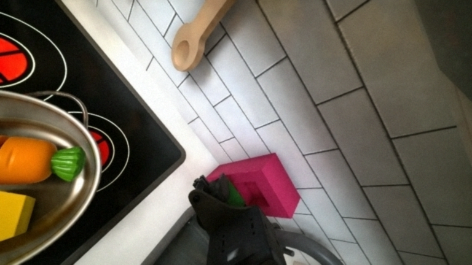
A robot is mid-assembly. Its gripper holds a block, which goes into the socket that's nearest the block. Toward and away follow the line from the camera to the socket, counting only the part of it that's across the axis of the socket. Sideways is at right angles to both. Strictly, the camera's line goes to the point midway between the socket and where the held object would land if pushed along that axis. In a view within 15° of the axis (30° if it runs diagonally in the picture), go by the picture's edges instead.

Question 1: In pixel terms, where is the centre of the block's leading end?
[225, 194]
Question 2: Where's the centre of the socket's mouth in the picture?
[250, 194]
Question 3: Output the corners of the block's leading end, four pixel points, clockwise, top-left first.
[205, 186], [228, 178], [245, 201], [222, 207]
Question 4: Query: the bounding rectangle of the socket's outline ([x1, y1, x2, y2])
[233, 181, 270, 206]
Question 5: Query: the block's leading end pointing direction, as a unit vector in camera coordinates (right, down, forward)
[0.34, -0.44, 0.83]
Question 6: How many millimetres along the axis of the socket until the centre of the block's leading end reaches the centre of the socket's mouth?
22.8 mm
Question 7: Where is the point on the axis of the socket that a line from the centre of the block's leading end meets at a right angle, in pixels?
[240, 207]
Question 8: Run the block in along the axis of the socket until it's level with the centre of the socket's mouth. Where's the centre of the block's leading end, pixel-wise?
[235, 181]
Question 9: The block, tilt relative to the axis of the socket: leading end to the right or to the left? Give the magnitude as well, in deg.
left, 12°
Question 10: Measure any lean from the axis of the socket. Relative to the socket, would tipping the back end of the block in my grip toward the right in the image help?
No
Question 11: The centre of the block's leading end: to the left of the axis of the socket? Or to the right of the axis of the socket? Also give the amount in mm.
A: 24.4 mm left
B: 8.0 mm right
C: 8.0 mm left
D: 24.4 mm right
A
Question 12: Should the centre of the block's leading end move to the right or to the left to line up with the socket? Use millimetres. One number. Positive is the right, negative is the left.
24.4
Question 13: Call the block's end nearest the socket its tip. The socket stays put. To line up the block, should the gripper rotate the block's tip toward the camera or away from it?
Rotate the tip 11° toward the camera.
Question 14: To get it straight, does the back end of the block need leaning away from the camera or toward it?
Away from the camera
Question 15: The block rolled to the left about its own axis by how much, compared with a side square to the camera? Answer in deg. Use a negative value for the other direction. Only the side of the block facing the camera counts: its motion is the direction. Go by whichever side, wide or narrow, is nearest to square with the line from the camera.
-32
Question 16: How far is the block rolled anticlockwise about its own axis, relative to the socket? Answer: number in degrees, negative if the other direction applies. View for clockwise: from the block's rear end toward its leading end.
1
